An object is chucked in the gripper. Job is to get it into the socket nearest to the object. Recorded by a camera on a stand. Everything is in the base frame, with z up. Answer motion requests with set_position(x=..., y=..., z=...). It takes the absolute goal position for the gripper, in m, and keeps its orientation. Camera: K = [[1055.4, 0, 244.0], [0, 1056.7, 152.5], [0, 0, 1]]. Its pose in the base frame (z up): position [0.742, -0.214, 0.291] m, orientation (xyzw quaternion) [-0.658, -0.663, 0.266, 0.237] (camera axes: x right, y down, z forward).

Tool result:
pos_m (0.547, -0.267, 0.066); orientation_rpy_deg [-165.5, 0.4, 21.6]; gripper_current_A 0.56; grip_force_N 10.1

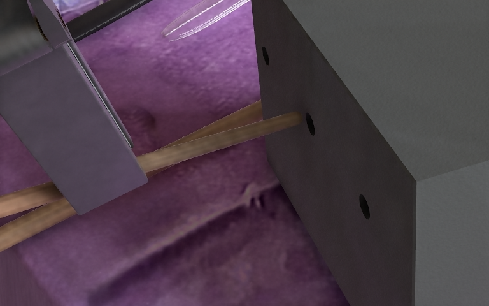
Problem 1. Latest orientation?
[-165.5, 0.4, 21.6]
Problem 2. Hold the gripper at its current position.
set_position(x=0.547, y=-0.267, z=0.066)
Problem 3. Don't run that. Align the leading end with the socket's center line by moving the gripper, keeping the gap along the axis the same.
set_position(x=0.549, y=-0.266, z=0.064)
